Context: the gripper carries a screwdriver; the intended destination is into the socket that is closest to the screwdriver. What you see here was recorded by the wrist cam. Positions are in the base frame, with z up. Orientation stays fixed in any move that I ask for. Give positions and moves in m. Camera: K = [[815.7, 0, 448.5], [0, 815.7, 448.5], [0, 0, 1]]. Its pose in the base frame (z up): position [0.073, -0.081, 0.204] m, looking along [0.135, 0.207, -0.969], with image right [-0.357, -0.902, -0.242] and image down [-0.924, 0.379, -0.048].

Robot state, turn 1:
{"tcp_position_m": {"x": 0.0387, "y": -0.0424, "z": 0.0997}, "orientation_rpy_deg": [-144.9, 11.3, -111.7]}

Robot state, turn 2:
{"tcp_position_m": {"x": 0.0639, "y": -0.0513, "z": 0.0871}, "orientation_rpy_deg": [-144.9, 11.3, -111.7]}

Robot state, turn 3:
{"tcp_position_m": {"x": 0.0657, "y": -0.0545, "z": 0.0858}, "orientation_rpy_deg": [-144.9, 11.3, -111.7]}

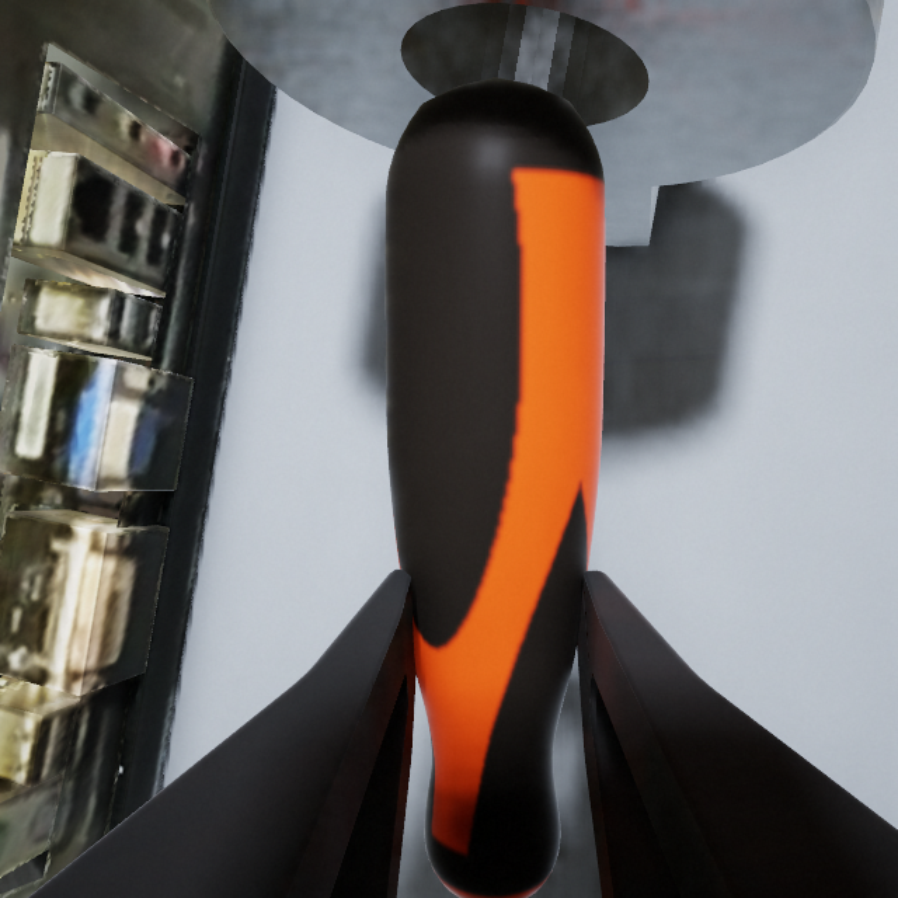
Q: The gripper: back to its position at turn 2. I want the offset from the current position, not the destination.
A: {"x": -0.0018, "y": 0.0032, "z": 0.0013}
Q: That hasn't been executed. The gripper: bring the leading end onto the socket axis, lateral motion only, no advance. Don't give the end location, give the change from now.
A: {"x": -0.0018, "y": -0.0030, "z": -0.0008}
